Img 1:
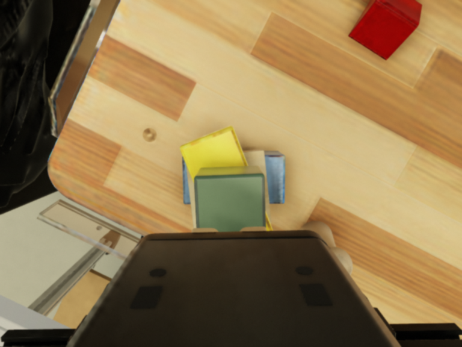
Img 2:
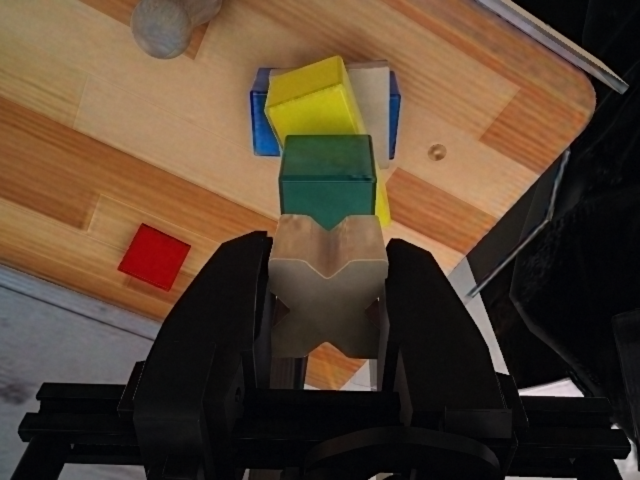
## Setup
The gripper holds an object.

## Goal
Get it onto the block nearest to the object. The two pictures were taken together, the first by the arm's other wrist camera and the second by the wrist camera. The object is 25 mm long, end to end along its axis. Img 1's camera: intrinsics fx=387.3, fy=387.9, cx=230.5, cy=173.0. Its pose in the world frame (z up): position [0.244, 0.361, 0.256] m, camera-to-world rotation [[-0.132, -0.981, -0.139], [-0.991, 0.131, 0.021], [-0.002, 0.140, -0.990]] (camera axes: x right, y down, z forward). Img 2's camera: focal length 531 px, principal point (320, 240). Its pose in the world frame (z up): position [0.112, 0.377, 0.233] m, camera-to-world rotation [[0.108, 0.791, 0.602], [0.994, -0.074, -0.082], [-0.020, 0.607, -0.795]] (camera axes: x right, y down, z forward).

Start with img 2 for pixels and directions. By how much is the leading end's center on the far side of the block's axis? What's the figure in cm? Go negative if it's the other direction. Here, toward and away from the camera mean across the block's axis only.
-0.97

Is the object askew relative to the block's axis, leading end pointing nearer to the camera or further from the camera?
Further

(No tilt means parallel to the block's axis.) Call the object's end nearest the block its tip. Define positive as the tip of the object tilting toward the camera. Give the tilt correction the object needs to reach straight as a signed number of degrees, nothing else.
13

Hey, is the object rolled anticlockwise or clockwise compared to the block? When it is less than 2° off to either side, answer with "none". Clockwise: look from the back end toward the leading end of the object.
none

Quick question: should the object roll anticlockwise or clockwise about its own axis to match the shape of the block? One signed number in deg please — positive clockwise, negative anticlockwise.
-1
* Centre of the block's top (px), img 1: (230, 209)
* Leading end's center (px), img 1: (229, 258)
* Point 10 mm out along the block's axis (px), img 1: (230, 215)
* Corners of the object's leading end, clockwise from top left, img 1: (191, 227), (266, 225), (265, 287), (195, 289)
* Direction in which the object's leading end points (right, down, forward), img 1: [-0.01, -0.36, 0.93]
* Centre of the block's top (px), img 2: (327, 218)
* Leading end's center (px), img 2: (328, 259)
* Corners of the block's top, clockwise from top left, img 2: (277, 178), (377, 178), (373, 254), (282, 254)
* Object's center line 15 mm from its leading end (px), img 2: (327, 288)
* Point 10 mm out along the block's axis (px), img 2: (327, 237)
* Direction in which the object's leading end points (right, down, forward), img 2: [0.02, -0.41, 0.91]
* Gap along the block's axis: 3.18 cm
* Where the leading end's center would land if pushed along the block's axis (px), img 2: (328, 192)
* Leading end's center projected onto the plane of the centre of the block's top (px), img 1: (230, 231)
